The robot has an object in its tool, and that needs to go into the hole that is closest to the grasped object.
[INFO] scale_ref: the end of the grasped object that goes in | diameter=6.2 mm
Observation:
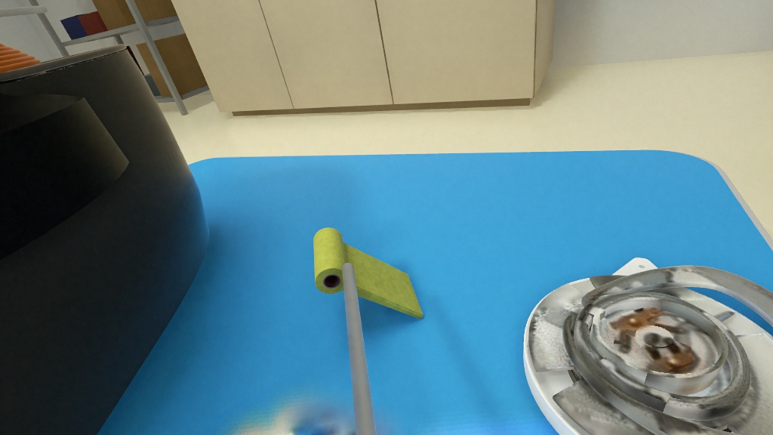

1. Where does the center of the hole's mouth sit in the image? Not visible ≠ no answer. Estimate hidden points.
x=331, y=281
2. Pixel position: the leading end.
x=347, y=267
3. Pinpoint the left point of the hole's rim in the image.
x=324, y=282
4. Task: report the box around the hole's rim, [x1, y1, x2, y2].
[324, 275, 339, 287]
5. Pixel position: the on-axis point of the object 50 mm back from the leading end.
x=355, y=335
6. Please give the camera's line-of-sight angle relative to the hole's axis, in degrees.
40°
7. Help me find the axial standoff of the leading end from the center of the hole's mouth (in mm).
1.4 mm
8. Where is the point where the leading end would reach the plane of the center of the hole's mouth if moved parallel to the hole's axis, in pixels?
x=347, y=265
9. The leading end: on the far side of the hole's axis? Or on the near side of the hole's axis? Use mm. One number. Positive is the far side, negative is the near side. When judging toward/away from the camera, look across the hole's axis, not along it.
-8.9
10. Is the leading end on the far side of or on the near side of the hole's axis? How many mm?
Near side, 8.9 mm
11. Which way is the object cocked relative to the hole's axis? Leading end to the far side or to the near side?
Far side
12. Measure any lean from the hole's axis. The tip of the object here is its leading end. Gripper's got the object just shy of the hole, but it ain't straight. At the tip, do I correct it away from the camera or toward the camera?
Toward
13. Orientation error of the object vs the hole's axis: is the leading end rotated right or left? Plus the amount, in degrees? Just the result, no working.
Right, 1°
